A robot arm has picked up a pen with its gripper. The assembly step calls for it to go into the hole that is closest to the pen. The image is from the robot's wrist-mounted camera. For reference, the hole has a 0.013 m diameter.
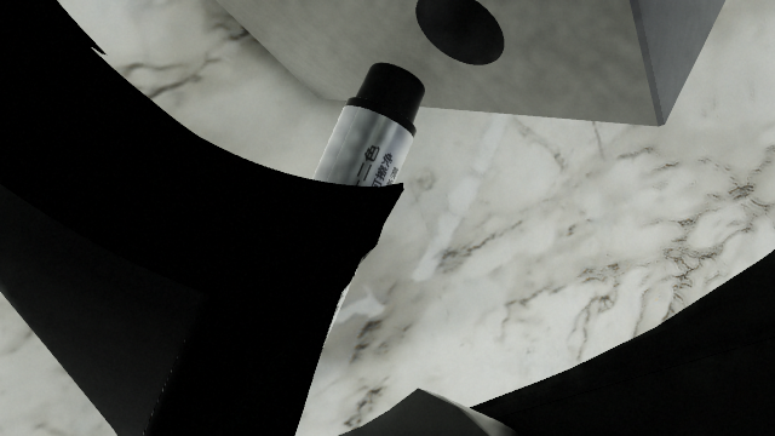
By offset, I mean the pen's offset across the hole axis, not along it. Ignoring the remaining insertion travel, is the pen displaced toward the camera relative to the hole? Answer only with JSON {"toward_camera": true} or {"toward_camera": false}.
{"toward_camera": false}
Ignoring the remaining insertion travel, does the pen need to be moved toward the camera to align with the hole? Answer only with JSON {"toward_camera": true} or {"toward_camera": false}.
{"toward_camera": true}
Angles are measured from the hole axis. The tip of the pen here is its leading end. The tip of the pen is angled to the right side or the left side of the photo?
It is angled to the left side.
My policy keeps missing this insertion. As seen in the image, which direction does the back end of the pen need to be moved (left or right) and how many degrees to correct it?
Left, 8 degrees
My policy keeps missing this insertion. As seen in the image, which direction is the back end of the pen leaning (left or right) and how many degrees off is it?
Right, 8 degrees
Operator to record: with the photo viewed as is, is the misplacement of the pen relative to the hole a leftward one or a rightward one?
Leftward
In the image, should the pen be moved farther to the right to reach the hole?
Yes
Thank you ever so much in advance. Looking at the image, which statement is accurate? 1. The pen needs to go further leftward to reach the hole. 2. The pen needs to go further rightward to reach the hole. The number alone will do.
2
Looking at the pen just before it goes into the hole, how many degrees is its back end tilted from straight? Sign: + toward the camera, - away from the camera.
-5°
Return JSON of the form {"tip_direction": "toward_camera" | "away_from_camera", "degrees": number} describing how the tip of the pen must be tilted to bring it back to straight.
{"tip_direction": "away_from_camera", "degrees": 5}
